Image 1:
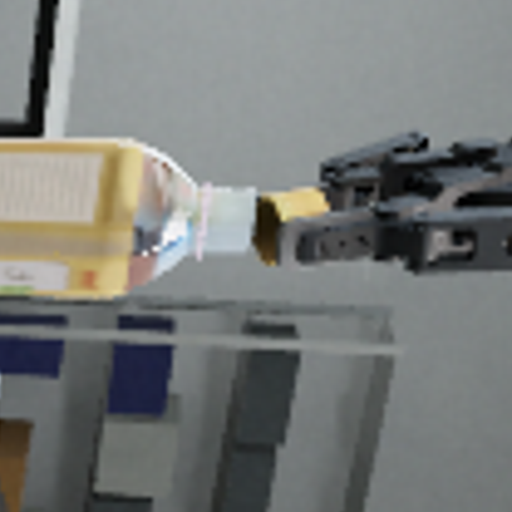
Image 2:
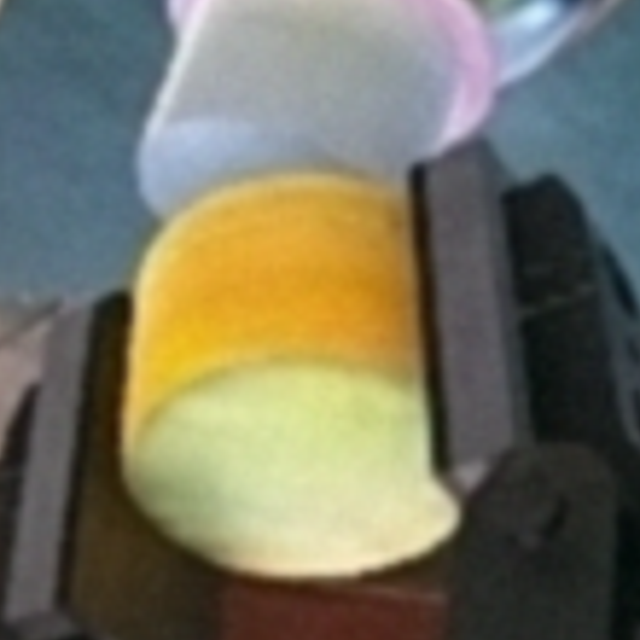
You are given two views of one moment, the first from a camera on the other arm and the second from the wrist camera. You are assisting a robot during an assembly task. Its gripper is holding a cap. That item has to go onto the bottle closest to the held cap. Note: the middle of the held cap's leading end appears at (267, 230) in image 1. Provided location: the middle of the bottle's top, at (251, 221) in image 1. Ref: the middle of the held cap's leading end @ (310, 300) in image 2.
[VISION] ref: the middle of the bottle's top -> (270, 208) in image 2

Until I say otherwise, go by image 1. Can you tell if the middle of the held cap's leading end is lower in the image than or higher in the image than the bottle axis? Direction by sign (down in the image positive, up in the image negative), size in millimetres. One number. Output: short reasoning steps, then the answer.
Leading end at (267, 230), bottle at (251, 221)
Gap along the axis ≈ 7.2 mm
Pushed straight on, it lands at (249, 230)
Its miss has a component of 8.4 px down in the image
Scale that way ≈ 2.27 px/mm
Offset = 8.4 / 2.27 = 3.7 mm
Answer: 3.7

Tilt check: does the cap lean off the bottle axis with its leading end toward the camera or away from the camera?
Toward

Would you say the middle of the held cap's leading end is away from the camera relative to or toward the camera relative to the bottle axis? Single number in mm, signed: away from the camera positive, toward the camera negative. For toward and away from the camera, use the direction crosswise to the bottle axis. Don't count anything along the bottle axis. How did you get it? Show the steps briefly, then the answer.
Image 1: leading end at (267, 230), bottle at (251, 221)
Image 2: leading end at (310, 300), bottle at (270, 208)
Let g be the gap along the axis, d the offset away from image 1's camera, and s the offset downward in image 1
s ≈ 3.7 mm
In image 1 it looks 6.9 mm out along the axis: 1.0 g - 0.06 d = 6.9
In image 2 it looks 6.4 mm across the axis (right is positive): 0.91 d + 0.42 s = 6.4
Solving: g = 7.2 mm, d = 5.3 mm
Answer: 5.3

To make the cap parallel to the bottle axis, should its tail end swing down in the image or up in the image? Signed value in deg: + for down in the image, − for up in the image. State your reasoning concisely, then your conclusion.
Leading end at (267, 230)
10 mm back along its center line: (290, 227)
If it were straight, that would be at (291, 231)
The difference has a component of 4.3 px up in the image
At about 2.28 px/mm, that's 4.3 / 2.28 = 1.9 mm
Its tail end leans asin(1.9 / 10) = 11° that way, so its leading end points down in the image
Answer: 11
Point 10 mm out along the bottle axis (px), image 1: (276, 222)
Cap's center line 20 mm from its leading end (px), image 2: (310, 470)
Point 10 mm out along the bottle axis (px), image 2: (238, 297)
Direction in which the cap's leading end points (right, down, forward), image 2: [-0.04, -0.64, 0.76]
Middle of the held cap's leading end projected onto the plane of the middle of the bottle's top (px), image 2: (331, 236)
